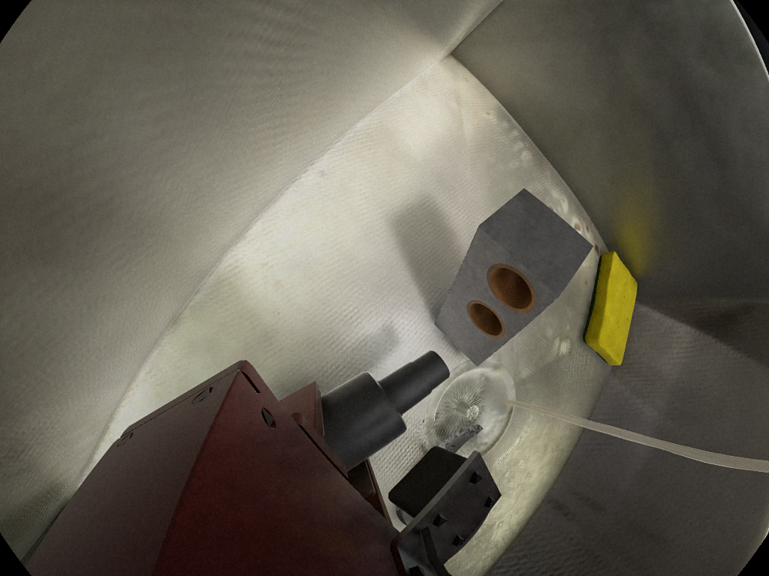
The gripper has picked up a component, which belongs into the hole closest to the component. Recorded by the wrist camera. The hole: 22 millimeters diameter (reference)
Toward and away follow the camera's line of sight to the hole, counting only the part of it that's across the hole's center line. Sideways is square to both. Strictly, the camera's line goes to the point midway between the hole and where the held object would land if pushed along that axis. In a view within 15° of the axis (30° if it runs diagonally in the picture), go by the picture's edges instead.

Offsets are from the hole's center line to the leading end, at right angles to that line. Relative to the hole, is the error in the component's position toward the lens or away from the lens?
Away from the lens
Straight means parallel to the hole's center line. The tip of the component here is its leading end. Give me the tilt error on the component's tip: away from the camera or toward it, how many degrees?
Toward the camera, 4°
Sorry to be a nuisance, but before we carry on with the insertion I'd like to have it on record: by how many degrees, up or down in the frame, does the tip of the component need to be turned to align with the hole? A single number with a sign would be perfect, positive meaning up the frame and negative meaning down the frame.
+8°
